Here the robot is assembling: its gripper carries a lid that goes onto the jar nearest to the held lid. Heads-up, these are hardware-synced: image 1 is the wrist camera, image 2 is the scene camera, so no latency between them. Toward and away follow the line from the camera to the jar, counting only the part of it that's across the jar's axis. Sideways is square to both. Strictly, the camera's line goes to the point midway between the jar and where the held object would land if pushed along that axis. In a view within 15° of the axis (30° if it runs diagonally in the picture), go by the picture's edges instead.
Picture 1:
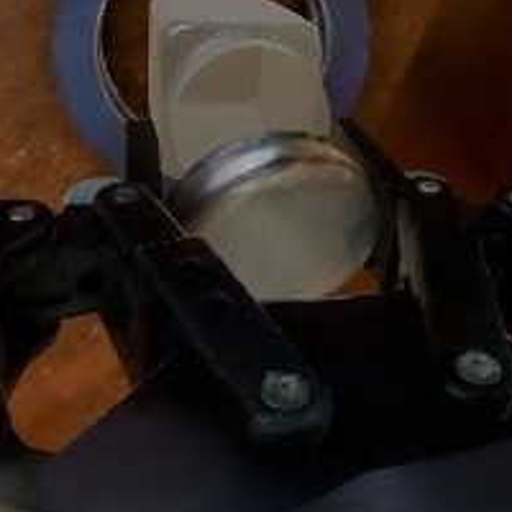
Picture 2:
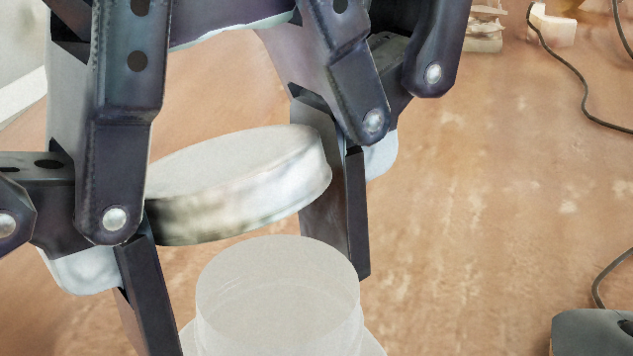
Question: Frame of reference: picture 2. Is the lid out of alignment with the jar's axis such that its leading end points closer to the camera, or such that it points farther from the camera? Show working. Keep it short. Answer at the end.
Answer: If it were straight, the lid would be seen about 55° from end-on
It's seen about 72° from end-on
Its back end leans 72 - 55 = 17° farther from the camera, so its leading end points closer to the camera
Answer: Closer
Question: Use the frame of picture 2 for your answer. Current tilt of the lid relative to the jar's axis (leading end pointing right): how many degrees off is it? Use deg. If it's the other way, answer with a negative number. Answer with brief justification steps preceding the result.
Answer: Leading end at (235, 200)
10 mm back along its center line: (222, 159)
If it were straight, that would be at (232, 162)
The difference has a component of 10.0 px left
At about 4.61 px/mm, that's 10.0 / 4.61 = 2.2 mm
Its back end leans asin(2.2 / 10) = 13° that way, so its leading end points right
Answer: 13
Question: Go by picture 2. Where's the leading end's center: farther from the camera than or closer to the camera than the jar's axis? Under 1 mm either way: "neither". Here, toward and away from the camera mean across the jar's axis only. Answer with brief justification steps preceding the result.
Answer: Picture 2: leading end at (235, 200), jar at (278, 284)
Picture 1: leading end at (266, 214), jar at (253, 126)
Let g be the gap along the axis, d the offset away from picture 2's camera, and s the offset to the right in picture 2
s ≈ -8.3 mm
In picture 2 it looks 19.1 mm out along the axis: 0.75 g + 0.67 d + 0.02 s = 19.1
In picture 1 it looks -7.0 mm across the axis (right is positive): -0.87 d - 0.5 s = -7.0
Solving: g = 14.2 mm, d = 12.8 mm
Answer: Farther
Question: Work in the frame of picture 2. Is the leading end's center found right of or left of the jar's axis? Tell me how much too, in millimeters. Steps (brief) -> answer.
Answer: Leading end at (235, 200), jar at (278, 284)
Gap along the axis ≈ 14.4 mm
Pushed straight on, it lands at (239, 250)
Its miss has a component of 36.6 px left
Scale that way ≈ 4.39 px/mm
Offset = 36.6 / 4.39 = 8.3 mm
Answer: Left, 8.3 mm
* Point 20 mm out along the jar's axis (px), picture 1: (270, 155)
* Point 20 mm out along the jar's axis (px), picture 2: (275, 211)
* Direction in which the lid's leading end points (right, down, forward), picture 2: [0.24, 0.92, 0.30]
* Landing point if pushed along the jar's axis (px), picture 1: (255, 189)
